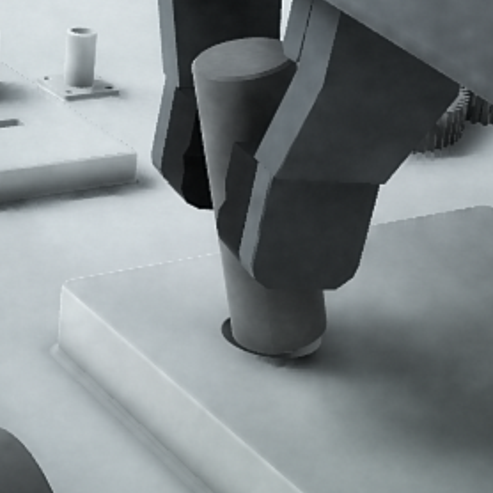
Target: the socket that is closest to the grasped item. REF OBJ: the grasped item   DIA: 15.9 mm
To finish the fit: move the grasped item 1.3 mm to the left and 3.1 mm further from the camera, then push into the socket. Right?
Not yet. Swing the grasped item's tail end 13° to the right and 7° further from the camera, pivoting on its bottom. Then make that move, and push it straight in.
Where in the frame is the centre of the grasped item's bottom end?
(279, 328)
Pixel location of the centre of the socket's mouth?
(271, 333)
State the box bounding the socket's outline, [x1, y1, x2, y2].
[222, 311, 320, 356]
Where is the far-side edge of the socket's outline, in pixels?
(274, 311)
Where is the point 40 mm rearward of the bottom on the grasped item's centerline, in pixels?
(250, 112)
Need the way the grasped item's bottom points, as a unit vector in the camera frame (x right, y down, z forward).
[0.15, 0.88, 0.46]
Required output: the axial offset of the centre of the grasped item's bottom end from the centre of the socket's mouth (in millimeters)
2.6 mm
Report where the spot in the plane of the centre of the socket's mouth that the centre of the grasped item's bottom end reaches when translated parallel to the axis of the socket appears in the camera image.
(277, 342)
